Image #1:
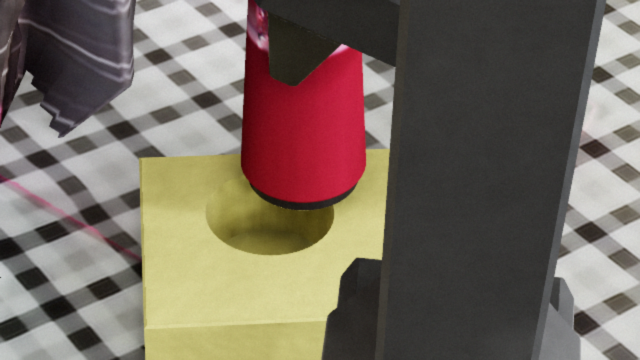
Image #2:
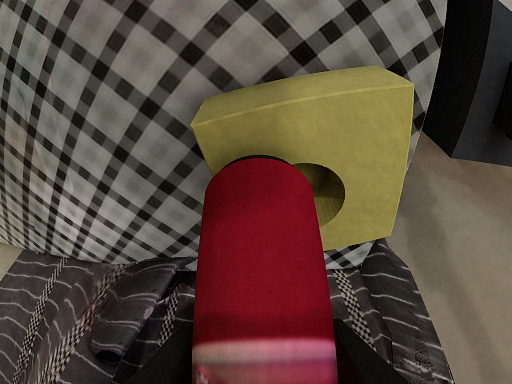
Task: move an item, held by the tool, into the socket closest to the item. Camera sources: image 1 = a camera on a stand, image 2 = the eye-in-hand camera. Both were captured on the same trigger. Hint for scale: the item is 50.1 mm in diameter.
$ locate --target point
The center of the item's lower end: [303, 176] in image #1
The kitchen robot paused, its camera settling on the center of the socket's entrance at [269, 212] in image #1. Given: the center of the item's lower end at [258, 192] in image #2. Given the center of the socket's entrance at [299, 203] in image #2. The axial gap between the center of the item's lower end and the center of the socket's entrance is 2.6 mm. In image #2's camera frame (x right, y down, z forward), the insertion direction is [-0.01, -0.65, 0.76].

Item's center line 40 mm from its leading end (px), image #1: [303, 96]
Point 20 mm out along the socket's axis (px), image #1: [270, 173]
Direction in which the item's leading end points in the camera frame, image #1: [-0.01, 0.77, 0.64]
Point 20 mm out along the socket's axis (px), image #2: [305, 232]
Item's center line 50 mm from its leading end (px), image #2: [261, 288]
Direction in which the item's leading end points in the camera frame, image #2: [-0.02, -0.67, 0.75]
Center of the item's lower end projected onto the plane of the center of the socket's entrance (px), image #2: [258, 188]
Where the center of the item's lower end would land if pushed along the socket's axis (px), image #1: [303, 181]
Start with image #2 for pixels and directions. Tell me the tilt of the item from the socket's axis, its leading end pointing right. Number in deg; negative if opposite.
-0.2
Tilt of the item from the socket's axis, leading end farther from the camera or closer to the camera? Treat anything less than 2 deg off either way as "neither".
neither
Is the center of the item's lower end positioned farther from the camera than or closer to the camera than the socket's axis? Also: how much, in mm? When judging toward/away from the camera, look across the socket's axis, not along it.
Closer, 13.2 mm
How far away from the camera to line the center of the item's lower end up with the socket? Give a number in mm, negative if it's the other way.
13.2
